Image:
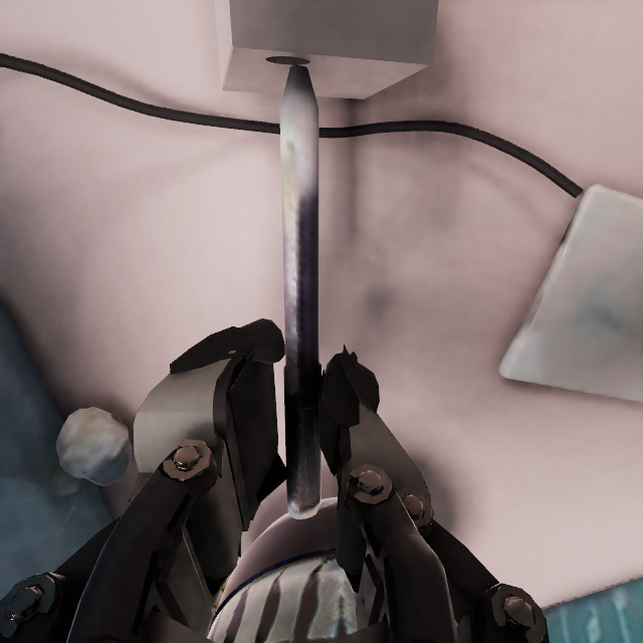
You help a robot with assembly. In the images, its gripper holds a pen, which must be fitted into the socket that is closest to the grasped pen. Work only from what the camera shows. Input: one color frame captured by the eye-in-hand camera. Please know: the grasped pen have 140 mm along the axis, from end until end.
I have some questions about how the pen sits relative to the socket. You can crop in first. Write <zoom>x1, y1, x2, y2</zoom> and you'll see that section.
<zoom>190, 0, 410, 220</zoom>
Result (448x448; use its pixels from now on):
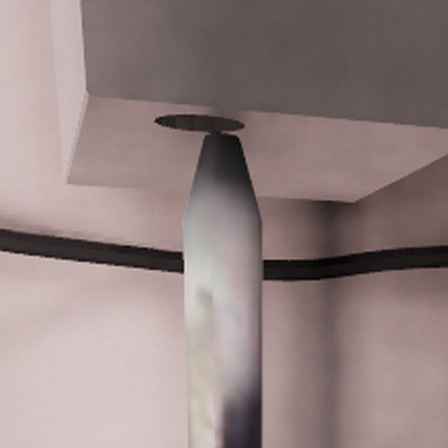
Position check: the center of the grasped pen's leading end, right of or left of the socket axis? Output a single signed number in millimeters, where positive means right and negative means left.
2.8
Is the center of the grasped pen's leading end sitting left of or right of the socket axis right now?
Right
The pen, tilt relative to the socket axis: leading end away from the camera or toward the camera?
Away
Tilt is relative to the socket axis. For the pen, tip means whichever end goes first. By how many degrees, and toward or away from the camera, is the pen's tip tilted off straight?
6 degrees, away from the camera.
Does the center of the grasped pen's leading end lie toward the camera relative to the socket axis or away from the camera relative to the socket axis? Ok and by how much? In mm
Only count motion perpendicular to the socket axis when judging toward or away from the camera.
1.8 mm away
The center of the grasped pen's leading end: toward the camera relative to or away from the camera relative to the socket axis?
Away
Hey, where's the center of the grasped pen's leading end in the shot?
[222, 137]
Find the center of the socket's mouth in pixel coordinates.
[200, 123]
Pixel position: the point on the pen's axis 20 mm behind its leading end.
[224, 300]
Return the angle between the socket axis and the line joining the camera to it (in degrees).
76
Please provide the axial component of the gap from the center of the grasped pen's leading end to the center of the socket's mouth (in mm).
1.0
